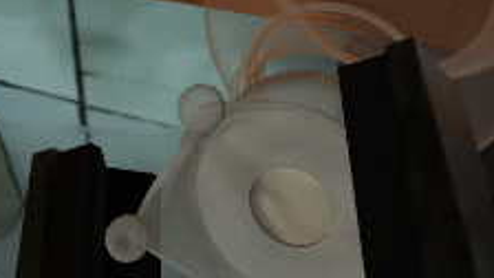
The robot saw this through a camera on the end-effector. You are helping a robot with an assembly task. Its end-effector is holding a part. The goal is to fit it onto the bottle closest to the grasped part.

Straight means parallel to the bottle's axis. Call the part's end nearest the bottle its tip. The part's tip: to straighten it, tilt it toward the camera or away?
Toward, by 13.9°.
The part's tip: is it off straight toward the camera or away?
Away, by 13.9°.
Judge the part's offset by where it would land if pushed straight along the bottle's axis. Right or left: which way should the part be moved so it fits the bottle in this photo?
left
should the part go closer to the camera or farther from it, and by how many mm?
closer to the camera, 2 mm
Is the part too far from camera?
Yes
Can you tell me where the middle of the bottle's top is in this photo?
[316, 128]
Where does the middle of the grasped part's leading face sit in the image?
[315, 169]
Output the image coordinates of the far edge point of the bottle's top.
[288, 190]
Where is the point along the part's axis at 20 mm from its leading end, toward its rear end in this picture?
[281, 221]
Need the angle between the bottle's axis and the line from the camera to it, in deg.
41.5°
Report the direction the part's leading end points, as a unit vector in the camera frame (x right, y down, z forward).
[0.34, -0.20, 0.92]
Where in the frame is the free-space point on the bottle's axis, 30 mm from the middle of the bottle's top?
[263, 240]
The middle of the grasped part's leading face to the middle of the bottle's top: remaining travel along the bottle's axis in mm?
8 mm
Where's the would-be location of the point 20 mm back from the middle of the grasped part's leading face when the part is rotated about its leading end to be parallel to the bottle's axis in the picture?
[280, 247]
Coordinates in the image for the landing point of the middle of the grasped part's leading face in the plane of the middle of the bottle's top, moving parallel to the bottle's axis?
[327, 141]
